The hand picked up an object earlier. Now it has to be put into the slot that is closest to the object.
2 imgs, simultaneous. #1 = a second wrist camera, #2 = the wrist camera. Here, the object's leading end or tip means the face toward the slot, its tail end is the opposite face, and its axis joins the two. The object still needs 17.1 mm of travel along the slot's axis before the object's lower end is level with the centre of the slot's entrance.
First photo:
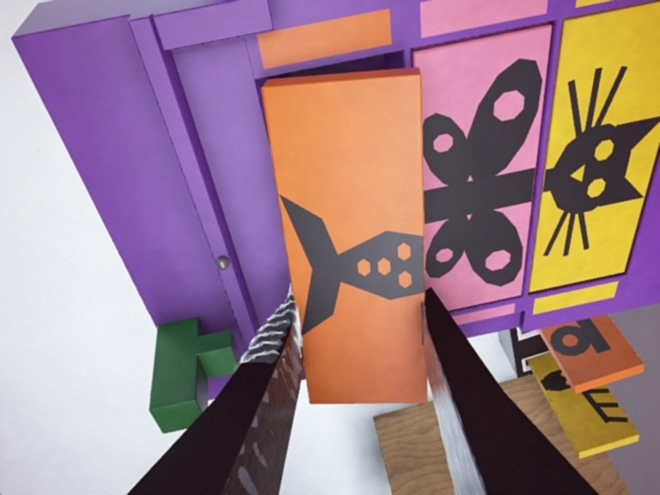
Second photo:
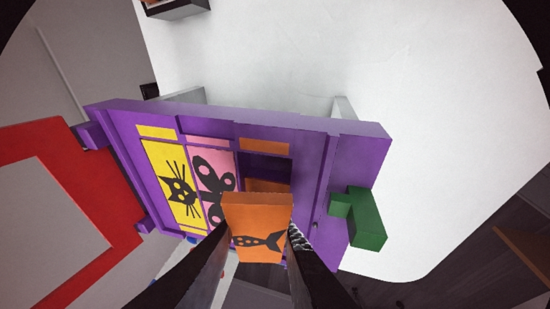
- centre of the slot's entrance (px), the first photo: (351, 222)
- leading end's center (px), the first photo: (357, 253)
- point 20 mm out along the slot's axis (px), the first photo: (366, 268)
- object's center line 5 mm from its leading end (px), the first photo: (356, 263)
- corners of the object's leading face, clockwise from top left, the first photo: (266, 79), (419, 66), (426, 386), (312, 388)
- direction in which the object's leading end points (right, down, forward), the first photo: [0.08, -0.49, 0.87]
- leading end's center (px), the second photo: (259, 231)
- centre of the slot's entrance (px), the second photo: (264, 208)
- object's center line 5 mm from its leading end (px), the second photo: (259, 238)
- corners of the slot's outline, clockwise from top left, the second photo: (236, 151), (293, 158), (284, 248), (246, 239)
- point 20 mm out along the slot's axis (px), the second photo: (256, 231)
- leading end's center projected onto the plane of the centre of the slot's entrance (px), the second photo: (266, 211)
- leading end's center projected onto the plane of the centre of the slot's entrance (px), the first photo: (345, 215)
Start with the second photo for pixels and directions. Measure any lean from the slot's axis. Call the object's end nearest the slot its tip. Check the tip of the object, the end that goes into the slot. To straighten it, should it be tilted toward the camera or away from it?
Away from it
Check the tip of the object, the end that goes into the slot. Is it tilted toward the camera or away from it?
Toward the camera
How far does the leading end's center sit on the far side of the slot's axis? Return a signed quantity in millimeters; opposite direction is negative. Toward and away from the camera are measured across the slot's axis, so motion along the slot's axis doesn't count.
2.6
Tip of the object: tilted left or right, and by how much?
Left by 15°
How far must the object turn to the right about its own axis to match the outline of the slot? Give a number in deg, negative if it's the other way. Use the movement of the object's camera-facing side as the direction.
-3
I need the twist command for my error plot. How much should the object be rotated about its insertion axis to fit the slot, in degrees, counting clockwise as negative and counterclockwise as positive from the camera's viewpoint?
3°
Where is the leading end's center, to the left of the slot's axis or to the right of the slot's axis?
right
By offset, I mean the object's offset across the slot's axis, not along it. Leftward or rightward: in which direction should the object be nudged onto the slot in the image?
Leftward
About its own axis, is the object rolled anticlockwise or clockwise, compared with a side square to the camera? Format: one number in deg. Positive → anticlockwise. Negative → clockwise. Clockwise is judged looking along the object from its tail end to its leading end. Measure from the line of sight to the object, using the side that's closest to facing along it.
3
